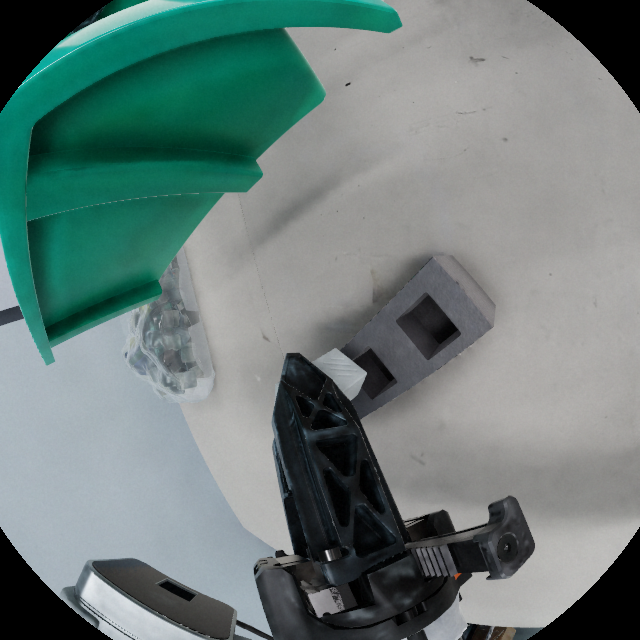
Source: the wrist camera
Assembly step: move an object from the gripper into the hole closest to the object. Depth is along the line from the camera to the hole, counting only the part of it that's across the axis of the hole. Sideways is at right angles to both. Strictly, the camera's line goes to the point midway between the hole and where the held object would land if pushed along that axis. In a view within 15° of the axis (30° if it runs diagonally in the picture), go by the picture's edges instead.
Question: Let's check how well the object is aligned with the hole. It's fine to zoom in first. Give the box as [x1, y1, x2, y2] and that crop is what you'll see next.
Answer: [290, 290, 440, 440]
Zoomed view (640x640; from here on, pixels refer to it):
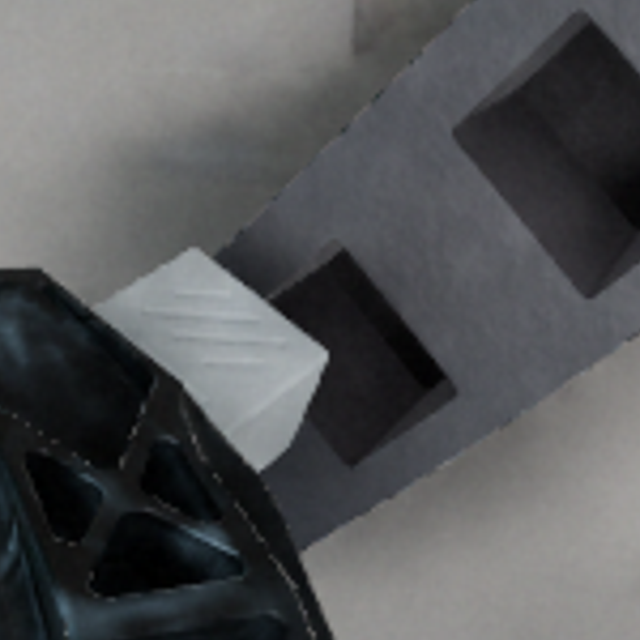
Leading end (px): [244, 347]
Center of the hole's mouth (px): [343, 358]
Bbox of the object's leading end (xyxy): [167, 242, 334, 448]
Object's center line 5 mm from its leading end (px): [214, 369]
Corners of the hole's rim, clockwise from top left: [234, 324], [335, 235], [461, 393], [348, 470]
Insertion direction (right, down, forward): [0.62, -0.23, 0.75]
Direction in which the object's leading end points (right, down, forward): [0.70, -0.34, 0.62]
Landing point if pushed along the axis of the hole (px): [263, 334]
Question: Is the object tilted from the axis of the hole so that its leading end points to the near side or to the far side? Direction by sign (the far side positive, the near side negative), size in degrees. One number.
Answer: -11
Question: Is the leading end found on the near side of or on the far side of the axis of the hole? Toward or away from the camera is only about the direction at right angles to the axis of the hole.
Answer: Far side
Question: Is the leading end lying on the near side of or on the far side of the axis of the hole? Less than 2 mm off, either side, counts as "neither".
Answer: Far side
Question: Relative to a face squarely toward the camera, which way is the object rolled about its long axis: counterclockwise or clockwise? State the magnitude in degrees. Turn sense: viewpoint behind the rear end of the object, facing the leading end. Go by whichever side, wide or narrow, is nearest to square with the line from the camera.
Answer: Counterclockwise, 23 degrees
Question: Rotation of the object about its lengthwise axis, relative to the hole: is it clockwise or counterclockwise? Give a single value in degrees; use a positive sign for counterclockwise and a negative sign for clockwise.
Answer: +20
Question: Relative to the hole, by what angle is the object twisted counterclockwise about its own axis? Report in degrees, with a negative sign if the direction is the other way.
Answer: +20
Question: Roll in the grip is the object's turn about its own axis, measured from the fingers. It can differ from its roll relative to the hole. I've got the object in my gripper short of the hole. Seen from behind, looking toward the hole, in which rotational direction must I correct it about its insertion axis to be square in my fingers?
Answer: Clockwise
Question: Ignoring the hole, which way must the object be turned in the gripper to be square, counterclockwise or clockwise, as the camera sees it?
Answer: It must be turned clockwise in the gripper.
